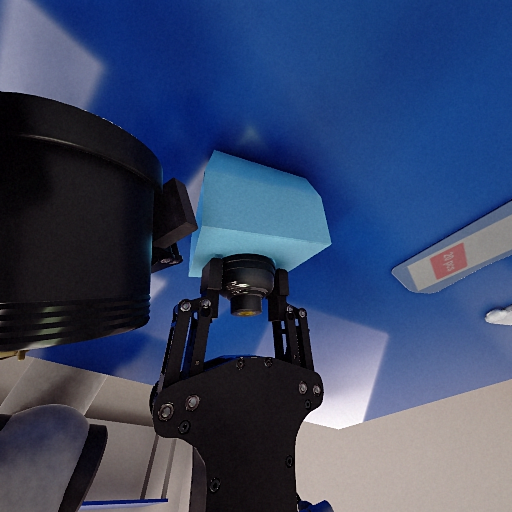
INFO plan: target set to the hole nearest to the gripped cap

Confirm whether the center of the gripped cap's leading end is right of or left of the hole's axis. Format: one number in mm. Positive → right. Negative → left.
0.1
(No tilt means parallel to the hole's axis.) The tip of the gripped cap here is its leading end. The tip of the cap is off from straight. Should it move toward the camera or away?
toward
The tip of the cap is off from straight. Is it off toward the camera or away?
away
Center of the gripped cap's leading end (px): (244, 267)
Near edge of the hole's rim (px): (244, 253)
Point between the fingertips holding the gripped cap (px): (246, 274)
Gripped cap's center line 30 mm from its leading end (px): (246, 311)
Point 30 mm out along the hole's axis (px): (246, 310)
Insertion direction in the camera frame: [-0.06, -0.92, 0.39]
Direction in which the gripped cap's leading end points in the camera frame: [-0.06, -0.88, 0.46]
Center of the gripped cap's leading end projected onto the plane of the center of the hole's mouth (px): (244, 264)
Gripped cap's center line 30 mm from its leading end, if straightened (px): (246, 312)
